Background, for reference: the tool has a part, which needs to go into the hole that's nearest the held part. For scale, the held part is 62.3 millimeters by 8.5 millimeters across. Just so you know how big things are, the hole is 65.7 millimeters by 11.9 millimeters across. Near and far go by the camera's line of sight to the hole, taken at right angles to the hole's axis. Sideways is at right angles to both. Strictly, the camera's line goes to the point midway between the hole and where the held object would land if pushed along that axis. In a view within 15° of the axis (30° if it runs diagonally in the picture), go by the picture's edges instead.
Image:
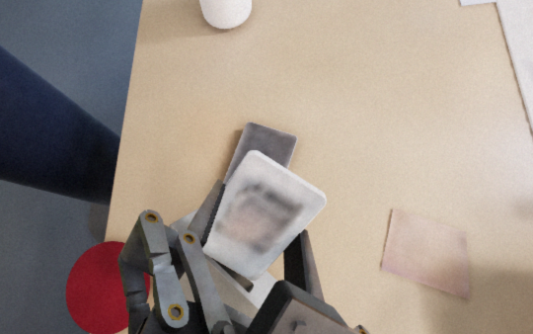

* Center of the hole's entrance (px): (222, 261)
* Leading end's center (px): (222, 260)
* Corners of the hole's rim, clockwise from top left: (190, 237), (198, 232), (255, 285), (249, 293)
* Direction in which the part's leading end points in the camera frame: [-0.51, 0.76, 0.41]
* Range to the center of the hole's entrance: 24.6 cm
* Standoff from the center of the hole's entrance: 9 mm
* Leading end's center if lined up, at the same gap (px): (227, 254)
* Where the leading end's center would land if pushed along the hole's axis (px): (216, 267)
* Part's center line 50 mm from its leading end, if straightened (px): (254, 216)
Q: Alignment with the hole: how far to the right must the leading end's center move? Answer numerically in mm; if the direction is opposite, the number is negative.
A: 0
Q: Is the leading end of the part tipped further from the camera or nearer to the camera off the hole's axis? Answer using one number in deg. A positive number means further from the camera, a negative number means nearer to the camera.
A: -1
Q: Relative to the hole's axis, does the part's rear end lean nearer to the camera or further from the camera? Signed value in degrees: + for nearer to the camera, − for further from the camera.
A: -1
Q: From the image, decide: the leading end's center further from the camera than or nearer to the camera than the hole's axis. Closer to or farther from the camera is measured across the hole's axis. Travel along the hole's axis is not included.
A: Nearer
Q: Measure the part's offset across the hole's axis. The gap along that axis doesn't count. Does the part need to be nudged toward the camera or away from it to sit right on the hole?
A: Away from it
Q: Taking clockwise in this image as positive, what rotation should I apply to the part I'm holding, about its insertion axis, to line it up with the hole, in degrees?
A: +19°
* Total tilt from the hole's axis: 1 deg
